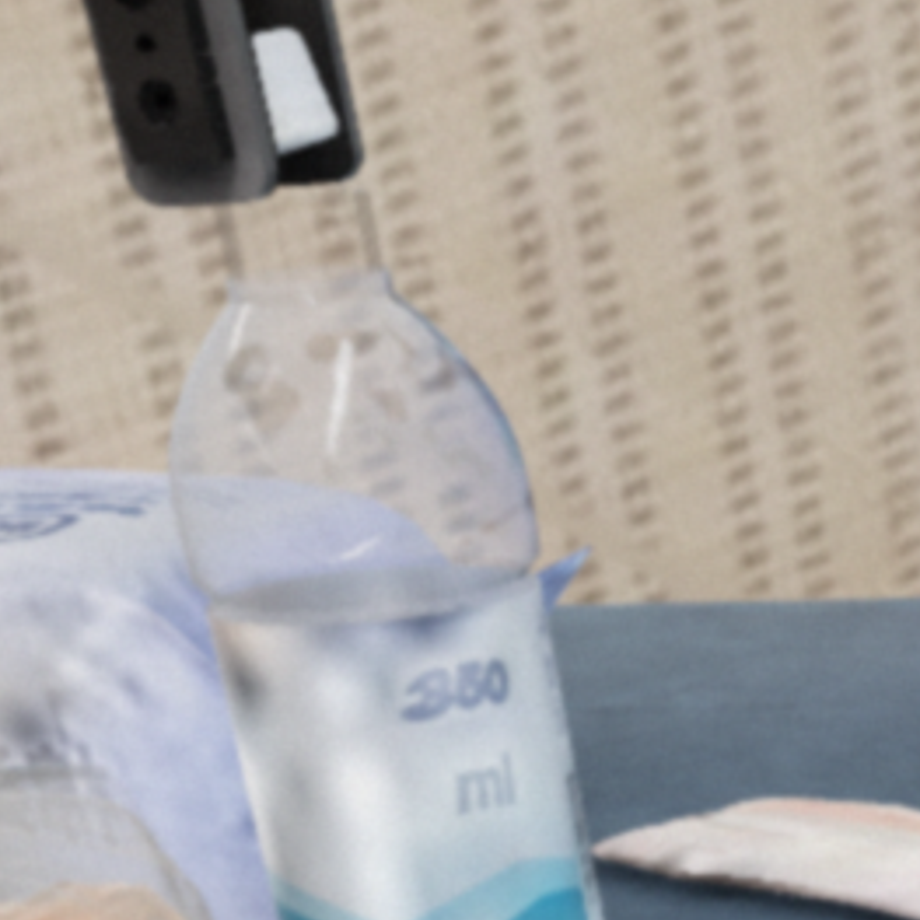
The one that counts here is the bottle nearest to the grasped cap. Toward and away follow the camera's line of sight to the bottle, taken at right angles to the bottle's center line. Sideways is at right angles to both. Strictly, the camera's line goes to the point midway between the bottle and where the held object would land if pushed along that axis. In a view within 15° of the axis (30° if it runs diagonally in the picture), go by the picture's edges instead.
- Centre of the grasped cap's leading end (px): [248, 160]
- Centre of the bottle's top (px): [291, 193]
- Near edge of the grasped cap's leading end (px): [245, 158]
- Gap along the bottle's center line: 0.58 cm
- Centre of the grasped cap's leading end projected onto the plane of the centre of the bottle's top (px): [257, 200]
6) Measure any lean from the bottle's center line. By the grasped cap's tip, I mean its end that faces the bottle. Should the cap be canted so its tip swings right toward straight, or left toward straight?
Left
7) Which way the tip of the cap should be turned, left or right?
It should be turned to the left.
